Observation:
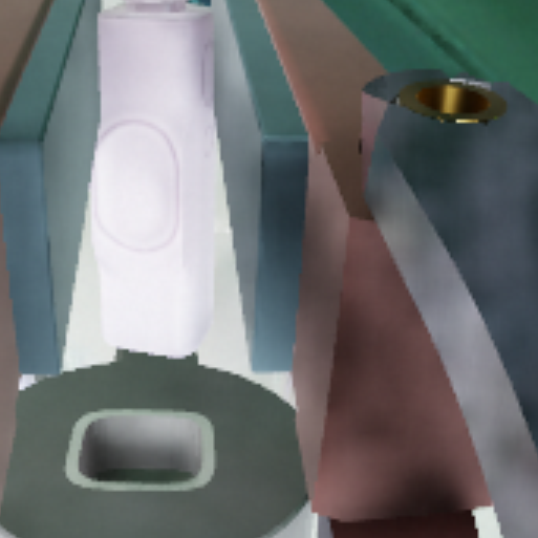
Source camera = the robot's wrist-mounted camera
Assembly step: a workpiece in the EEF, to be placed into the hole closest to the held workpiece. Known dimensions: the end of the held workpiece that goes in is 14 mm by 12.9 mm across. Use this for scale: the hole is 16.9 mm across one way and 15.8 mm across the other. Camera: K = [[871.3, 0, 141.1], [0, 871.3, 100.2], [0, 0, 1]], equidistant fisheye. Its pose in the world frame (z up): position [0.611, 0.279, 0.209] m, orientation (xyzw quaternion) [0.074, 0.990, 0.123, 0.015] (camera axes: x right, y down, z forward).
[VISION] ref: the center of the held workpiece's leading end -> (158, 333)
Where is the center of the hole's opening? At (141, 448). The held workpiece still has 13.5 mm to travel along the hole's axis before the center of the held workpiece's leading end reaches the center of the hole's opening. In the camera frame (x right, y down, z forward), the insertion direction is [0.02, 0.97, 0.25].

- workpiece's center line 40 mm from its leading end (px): (155, 53)
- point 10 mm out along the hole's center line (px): (139, 389)
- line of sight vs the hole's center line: 53°
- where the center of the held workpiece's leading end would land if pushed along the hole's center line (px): (159, 412)
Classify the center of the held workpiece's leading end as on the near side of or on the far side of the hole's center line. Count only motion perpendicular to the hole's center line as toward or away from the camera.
far side
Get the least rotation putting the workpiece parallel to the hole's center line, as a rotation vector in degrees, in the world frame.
[1, 0, 0]
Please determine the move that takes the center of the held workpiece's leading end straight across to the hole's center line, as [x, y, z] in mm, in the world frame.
[2.6, -0.3, 9.0]
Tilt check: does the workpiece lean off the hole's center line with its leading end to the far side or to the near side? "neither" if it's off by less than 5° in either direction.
neither
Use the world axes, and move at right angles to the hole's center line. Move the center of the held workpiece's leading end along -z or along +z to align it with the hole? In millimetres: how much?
+z, 9.0 mm
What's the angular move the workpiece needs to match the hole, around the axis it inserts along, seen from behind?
18 degrees counterclockwise
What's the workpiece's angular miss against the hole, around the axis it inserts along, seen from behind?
18 degrees clockwise
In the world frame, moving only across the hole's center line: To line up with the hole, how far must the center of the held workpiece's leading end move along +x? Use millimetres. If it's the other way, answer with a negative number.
+2.6
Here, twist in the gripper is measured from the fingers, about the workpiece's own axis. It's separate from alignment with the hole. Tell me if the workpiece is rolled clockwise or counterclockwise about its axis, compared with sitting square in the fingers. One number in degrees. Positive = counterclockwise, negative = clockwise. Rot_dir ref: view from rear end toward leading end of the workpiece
-20
